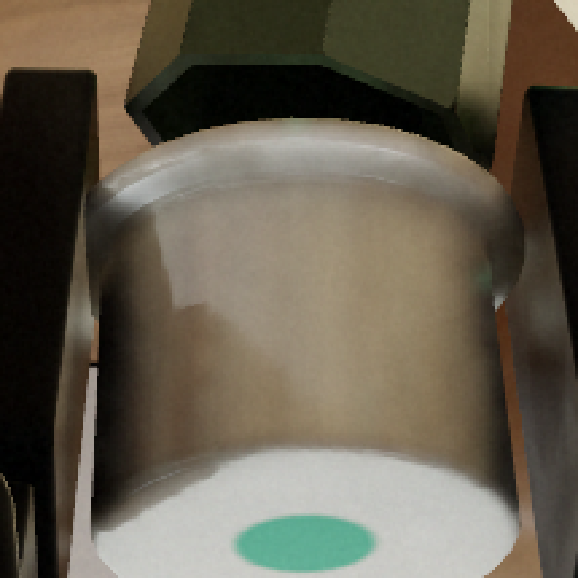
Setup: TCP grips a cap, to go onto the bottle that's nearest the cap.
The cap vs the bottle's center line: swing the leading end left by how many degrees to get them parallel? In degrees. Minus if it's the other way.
-12
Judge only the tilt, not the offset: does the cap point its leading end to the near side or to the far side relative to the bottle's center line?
Far side
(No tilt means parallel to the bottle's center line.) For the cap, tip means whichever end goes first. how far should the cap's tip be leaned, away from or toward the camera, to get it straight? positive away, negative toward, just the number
-8°
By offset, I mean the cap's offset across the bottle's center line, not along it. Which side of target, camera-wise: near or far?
Far.
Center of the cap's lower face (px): (293, 244)
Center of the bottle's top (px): (304, 144)
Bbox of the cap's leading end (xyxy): [65, 112, 522, 354]
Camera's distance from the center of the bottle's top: 14.3 cm
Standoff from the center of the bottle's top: 0.0067 m
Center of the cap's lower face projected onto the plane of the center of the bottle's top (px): (307, 168)
